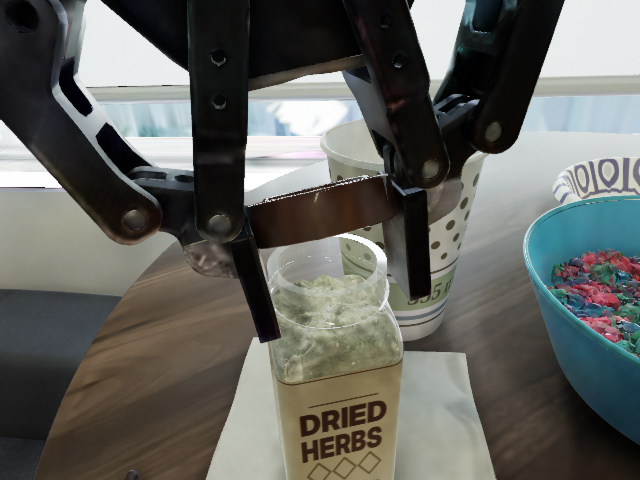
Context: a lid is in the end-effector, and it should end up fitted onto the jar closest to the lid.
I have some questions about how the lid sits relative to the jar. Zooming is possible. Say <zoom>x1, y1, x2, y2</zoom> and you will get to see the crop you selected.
<zoom>190, 140, 410, 360</zoom>
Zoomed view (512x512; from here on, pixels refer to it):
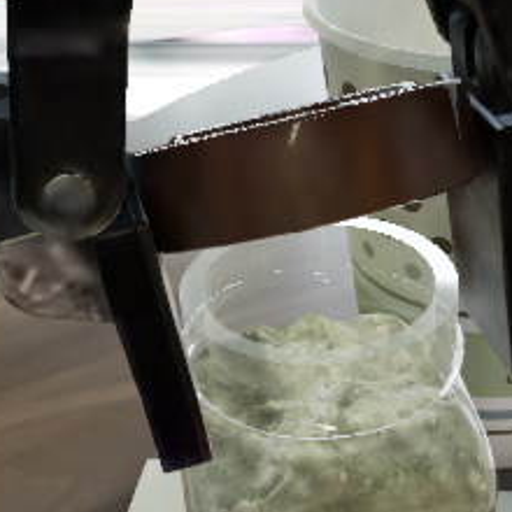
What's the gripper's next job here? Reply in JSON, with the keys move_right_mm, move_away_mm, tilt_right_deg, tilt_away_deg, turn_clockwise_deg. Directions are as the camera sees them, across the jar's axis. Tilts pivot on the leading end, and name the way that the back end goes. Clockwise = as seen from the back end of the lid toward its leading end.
{"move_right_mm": 0.2, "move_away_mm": 1.2, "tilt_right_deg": 11, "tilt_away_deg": -22, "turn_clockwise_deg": 0}
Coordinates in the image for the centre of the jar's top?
[318, 281]
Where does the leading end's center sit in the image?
[314, 208]
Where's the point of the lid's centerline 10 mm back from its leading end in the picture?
[297, 132]
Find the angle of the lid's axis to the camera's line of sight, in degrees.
84
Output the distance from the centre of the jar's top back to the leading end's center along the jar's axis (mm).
12.0
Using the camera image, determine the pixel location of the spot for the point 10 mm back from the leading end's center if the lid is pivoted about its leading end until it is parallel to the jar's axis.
[312, 137]
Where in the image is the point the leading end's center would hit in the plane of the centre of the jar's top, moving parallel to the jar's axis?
[317, 285]
